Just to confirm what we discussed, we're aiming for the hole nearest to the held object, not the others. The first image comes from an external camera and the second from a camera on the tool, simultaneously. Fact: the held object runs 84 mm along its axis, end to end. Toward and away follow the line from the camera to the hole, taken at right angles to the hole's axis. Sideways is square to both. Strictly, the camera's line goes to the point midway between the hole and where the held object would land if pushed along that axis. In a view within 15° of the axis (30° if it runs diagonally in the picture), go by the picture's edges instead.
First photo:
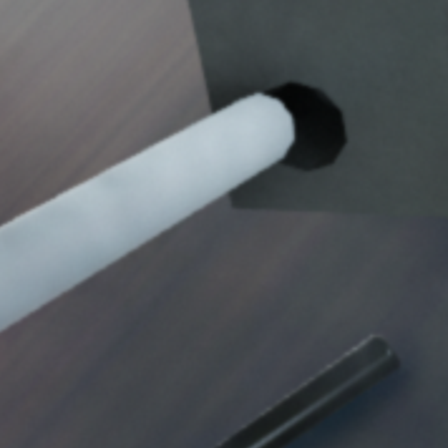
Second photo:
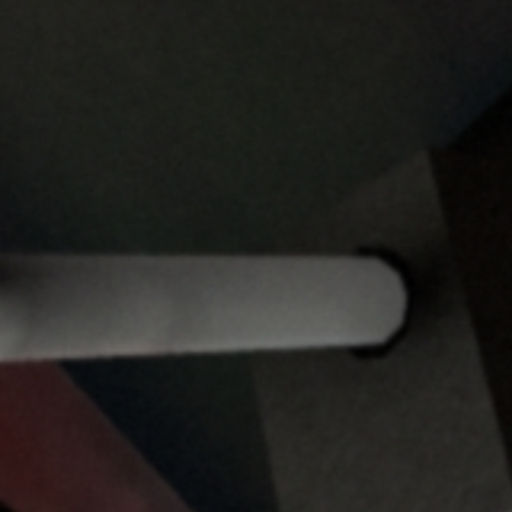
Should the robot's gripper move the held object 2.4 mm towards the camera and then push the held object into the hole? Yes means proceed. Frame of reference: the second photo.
No. That move goes the wrong way. Swing the held object's tail end 5° up in the image and 6° away from the camera, pivoting on its leading end. Shift the held object 2.4 mm away from the camera. Then push it straight in.
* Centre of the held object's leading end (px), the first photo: (266, 125)
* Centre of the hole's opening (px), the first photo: (299, 127)
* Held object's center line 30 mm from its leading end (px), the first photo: (62, 242)
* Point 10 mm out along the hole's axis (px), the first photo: (250, 175)
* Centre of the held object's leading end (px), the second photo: (376, 300)
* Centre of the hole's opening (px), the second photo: (372, 300)
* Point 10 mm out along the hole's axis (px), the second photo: (276, 288)
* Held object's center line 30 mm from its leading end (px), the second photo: (80, 306)
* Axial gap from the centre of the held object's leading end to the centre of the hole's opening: 2.0 mm
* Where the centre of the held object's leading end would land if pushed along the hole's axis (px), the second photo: (394, 303)
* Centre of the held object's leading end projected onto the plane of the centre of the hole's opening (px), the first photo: (275, 116)
